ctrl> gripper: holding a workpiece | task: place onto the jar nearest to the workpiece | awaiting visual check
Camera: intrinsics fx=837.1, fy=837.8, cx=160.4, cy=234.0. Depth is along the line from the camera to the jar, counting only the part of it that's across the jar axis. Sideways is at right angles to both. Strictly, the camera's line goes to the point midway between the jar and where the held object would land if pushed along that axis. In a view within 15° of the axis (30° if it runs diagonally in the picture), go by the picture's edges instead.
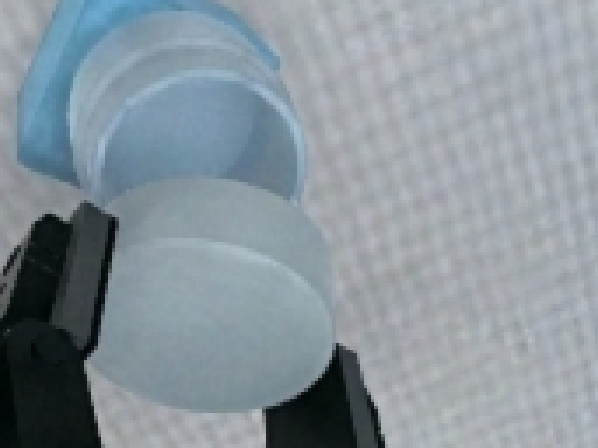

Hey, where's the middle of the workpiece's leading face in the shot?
(208, 268)
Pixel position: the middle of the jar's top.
(201, 177)
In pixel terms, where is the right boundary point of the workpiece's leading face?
(333, 251)
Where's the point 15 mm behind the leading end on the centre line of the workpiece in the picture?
(200, 325)
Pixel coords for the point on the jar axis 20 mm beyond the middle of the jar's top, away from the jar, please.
(221, 221)
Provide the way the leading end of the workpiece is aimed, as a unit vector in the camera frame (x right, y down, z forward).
[0.15, -0.69, 0.71]
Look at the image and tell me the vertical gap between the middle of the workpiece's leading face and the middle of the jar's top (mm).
9.8 mm
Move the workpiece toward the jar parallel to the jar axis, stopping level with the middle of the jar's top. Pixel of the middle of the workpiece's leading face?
(199, 245)
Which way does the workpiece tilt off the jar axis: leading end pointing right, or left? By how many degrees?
right, 21°
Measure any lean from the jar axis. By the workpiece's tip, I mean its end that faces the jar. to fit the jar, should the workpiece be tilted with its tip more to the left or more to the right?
left
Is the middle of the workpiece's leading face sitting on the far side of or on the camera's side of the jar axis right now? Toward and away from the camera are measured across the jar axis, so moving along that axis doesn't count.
far side
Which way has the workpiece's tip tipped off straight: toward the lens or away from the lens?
Toward the lens, by 10°.
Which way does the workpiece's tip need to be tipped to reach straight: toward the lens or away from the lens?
Away from the lens, by 10°.
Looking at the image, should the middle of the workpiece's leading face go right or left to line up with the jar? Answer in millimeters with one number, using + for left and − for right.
-5.8
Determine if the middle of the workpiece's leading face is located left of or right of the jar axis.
left
